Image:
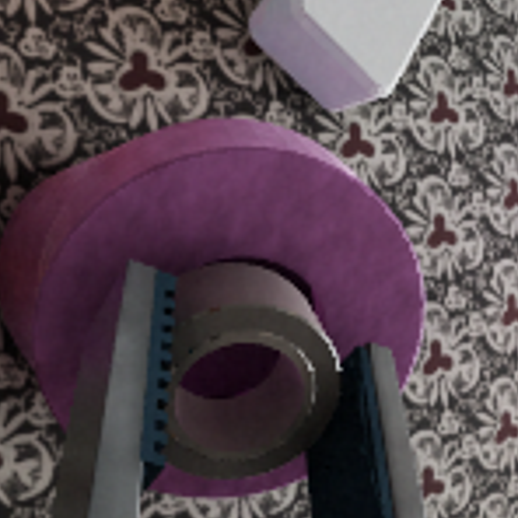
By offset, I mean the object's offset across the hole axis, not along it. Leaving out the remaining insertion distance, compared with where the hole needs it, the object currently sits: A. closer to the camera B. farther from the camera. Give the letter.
A

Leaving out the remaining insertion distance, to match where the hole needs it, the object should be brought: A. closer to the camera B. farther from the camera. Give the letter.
B

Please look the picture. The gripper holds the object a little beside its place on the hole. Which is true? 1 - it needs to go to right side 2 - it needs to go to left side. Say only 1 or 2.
1

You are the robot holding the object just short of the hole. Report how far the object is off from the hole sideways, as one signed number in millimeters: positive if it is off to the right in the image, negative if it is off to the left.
-2.9 mm
